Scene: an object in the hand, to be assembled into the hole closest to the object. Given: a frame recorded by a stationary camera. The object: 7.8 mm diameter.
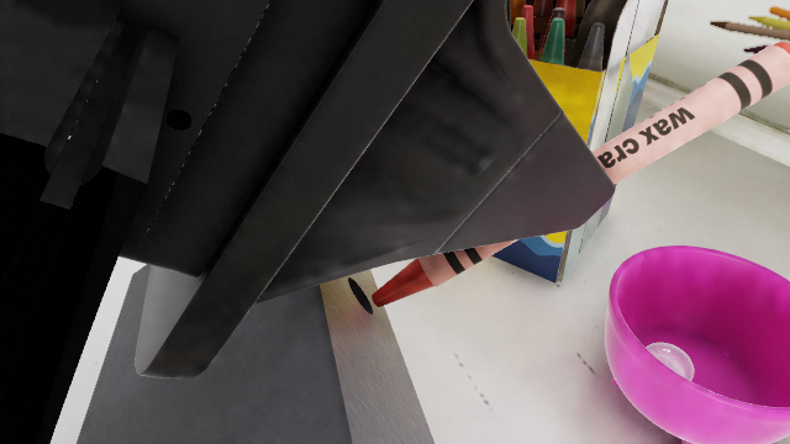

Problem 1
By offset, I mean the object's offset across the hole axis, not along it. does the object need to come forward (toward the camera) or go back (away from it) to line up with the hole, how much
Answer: forward, 3 mm
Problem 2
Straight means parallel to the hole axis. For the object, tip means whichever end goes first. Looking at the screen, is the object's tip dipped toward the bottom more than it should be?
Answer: No
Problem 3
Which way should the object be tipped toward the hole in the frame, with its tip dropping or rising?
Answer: dropping
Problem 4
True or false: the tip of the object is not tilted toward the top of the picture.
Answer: False
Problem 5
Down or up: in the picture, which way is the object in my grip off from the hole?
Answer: down
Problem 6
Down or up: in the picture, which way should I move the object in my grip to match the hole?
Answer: up
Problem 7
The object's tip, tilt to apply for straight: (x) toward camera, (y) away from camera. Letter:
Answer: x
